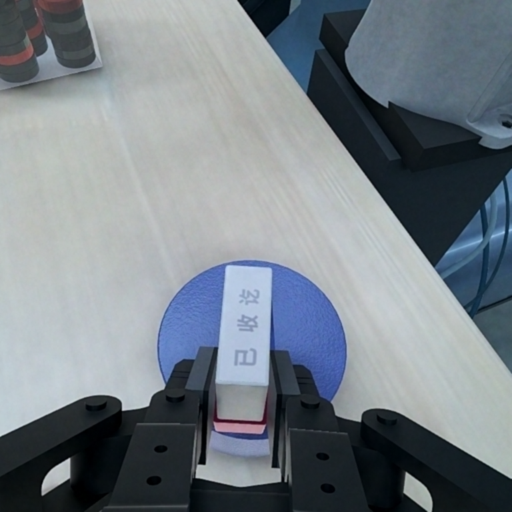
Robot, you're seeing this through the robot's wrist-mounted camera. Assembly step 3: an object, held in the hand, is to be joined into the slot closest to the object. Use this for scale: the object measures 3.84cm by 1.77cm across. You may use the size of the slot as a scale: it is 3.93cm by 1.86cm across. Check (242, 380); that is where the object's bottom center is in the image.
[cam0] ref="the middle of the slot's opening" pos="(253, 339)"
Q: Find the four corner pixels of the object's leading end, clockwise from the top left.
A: (223, 332), (266, 334), (262, 434), (215, 431)

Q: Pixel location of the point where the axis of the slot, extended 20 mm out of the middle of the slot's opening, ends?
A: (256, 319)

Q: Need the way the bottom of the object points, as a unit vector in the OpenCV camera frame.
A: [-0.04, 0.48, 0.87]

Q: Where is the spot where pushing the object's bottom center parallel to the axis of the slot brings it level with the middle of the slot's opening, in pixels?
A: (240, 388)

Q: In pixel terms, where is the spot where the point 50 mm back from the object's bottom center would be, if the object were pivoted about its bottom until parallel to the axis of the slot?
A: (250, 327)

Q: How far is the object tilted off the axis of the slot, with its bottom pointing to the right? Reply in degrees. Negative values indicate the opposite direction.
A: 1

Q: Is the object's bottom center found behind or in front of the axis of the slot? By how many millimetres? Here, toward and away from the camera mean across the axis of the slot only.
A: in front, 22.2 mm

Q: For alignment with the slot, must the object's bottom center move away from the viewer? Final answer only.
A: yes

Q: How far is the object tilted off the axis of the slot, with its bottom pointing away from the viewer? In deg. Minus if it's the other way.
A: 4

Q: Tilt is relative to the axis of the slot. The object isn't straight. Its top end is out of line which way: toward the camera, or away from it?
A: toward

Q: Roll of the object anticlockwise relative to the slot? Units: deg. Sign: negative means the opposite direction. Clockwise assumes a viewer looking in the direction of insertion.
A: -5

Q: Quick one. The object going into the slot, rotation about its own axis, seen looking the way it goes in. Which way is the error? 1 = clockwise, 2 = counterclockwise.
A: 1
